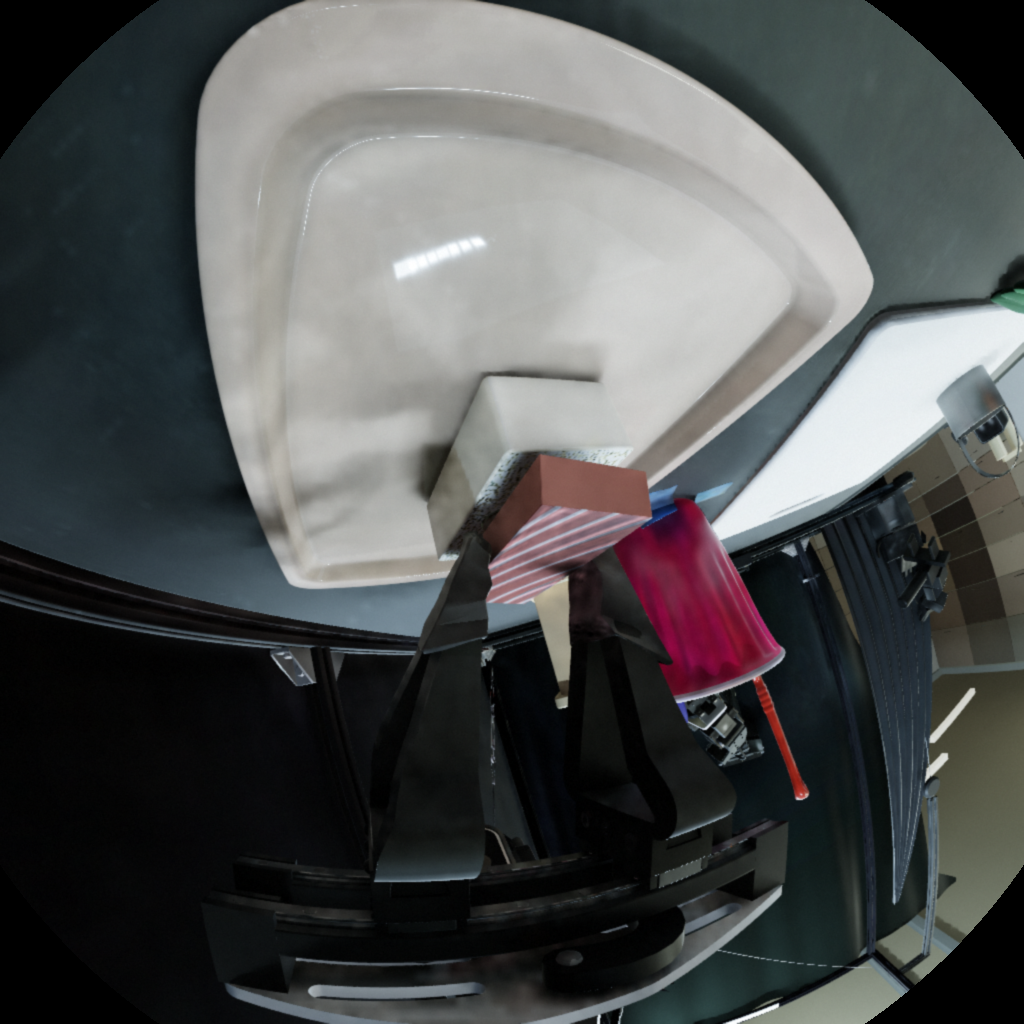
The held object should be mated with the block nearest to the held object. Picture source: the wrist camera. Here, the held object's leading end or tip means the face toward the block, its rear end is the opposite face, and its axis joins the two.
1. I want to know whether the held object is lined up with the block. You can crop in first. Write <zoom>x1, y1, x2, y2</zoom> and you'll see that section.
<zoom>290, 270, 680, 660</zoom>
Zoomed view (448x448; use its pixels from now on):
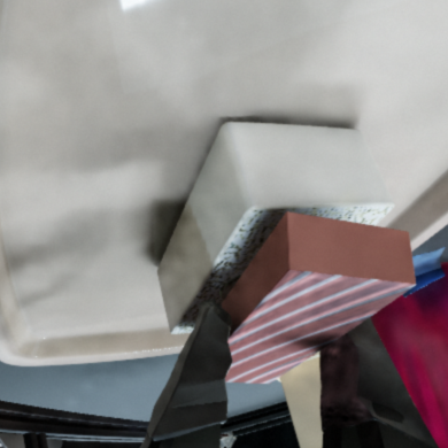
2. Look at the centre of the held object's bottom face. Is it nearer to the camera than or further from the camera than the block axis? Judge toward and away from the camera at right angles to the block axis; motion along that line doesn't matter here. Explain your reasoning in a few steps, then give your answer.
Leading end at [274, 303], block at [265, 284]
Gap along the axis ≈ 7.9 mm
Pushed straight on, it lands at [265, 273]
Its miss has a component of 10.5 px nearer to the camera
Scale that way ≈ 1.36 px/mm
Offset = 10.5 / 1.36 = 7.7 mm
=> Nearer
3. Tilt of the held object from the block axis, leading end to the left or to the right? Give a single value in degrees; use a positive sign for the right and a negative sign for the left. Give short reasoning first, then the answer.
Leading end at [274, 303]
10 mm back along its center line: [276, 343]
If it were straight, that would be at [286, 342]
The difference has a component of 9.7 px to the left
At about 4.35 px/mm, that's 9.7 / 4.35 = 2.2 mm
Its rear end leans asin(2.2 / 10) = 13° that way, so its leading end points to the right
=> +13
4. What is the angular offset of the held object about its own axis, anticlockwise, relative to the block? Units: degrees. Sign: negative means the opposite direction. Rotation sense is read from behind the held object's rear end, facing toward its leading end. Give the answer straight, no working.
+4
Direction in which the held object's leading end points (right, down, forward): [-0.03, -0.91, 0.42]
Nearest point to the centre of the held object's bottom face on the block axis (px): [274, 312]
